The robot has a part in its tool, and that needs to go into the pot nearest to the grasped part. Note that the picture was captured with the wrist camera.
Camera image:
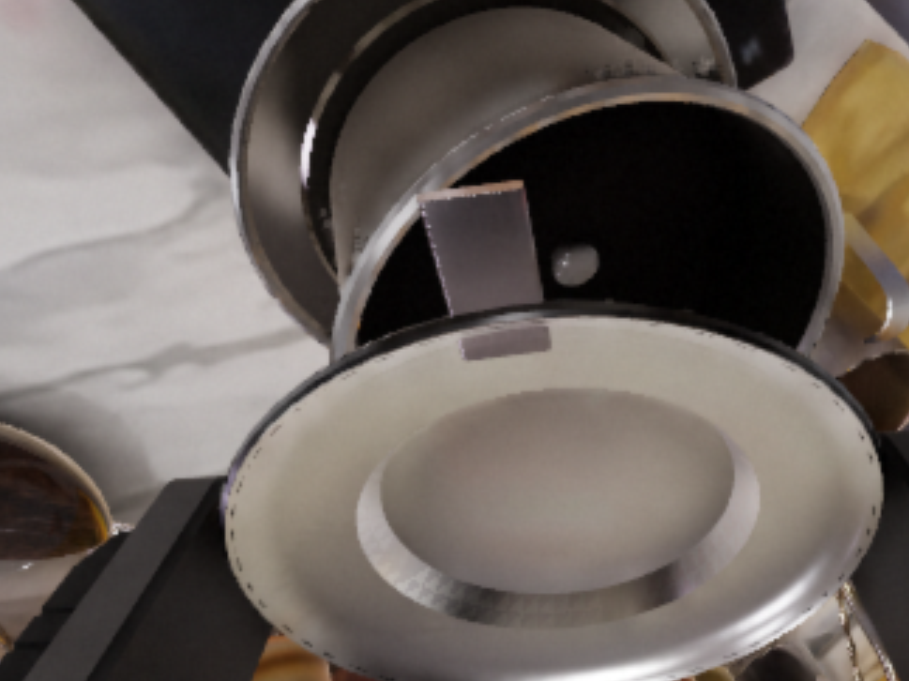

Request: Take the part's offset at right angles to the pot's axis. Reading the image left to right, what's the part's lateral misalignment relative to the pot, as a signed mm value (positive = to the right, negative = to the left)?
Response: -15 mm

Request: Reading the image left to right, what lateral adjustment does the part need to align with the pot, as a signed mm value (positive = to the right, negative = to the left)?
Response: +15 mm

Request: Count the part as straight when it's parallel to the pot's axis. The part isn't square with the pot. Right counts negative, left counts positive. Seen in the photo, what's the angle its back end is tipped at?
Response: 17°
